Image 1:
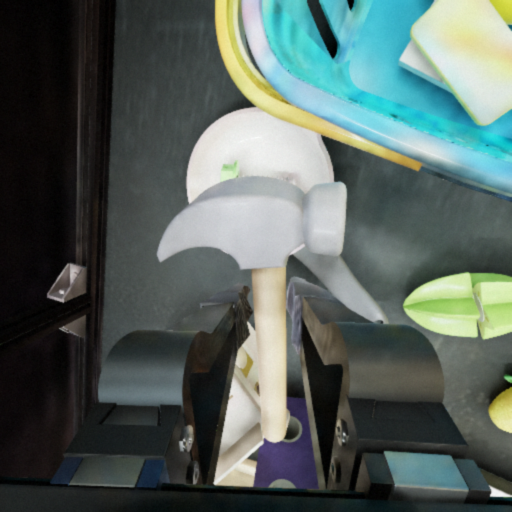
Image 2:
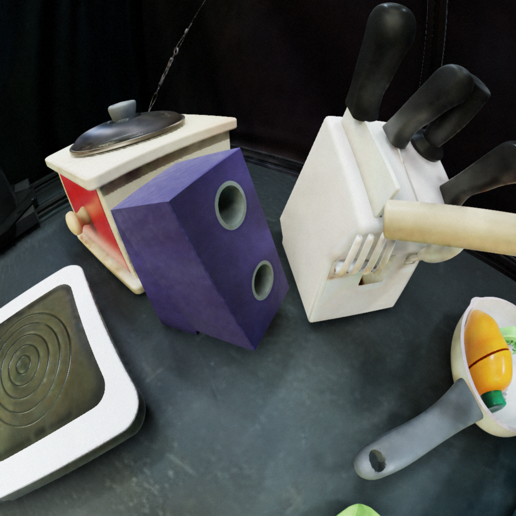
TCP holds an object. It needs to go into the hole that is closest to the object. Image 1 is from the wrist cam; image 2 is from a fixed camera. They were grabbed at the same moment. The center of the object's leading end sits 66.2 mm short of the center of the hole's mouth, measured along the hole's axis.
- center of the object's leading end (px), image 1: (274, 431)
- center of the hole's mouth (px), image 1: (282, 497)
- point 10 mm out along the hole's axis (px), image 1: (281, 490)
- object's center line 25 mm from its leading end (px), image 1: (273, 405)
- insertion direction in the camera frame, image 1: [0.10, 0.86, 0.50]
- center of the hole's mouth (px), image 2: (231, 205)
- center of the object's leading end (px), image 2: (384, 219)
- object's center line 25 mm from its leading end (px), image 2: (450, 225)
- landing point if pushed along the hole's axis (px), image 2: (239, 217)
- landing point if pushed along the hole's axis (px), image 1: (280, 484)

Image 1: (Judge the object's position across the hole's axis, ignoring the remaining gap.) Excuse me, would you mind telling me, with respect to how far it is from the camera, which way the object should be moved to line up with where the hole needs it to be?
Nearer the camera

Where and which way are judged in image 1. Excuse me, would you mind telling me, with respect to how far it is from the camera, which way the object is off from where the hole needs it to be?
Too far from the camera

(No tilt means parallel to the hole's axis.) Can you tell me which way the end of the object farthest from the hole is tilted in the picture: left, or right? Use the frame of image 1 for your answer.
Right

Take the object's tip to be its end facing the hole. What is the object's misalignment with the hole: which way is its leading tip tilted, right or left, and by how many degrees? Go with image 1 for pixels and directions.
Left, 2 degrees
